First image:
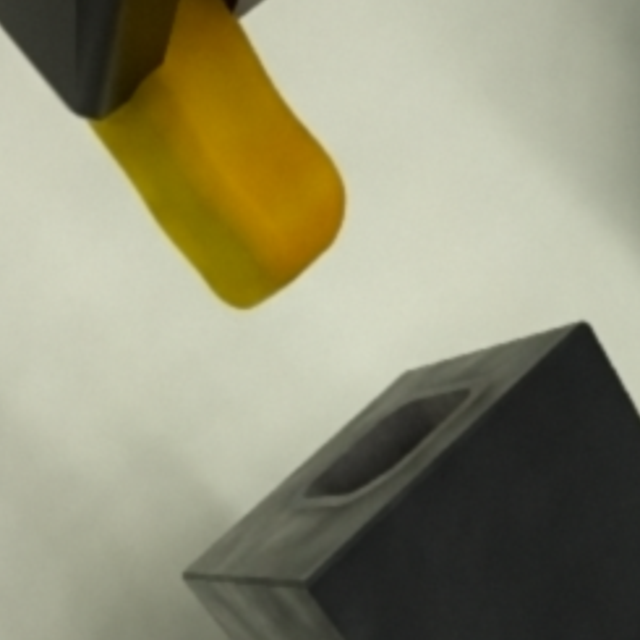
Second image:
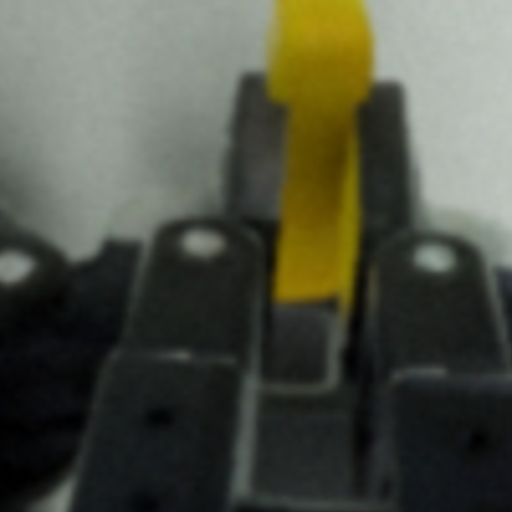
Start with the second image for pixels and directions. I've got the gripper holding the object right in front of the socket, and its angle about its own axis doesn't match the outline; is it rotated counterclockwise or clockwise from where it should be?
It's rotated 7.5° counterclockwise from where it should be.
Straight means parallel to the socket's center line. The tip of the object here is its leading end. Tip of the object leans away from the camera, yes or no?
Yes
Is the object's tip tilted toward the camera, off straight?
No.
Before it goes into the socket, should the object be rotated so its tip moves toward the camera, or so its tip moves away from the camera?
It should be rotated so its tip moves toward the camera.
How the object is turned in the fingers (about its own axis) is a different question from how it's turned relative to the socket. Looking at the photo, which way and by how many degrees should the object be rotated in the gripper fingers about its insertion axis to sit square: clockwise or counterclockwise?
clockwise, 7.9°
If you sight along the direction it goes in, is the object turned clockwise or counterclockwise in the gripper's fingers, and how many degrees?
Counterclockwise, 7.9 degrees
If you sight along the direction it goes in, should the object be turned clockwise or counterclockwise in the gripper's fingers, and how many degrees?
Clockwise, 7.9 degrees
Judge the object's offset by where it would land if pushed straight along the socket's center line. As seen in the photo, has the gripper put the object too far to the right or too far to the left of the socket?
It has put it too far to the right.
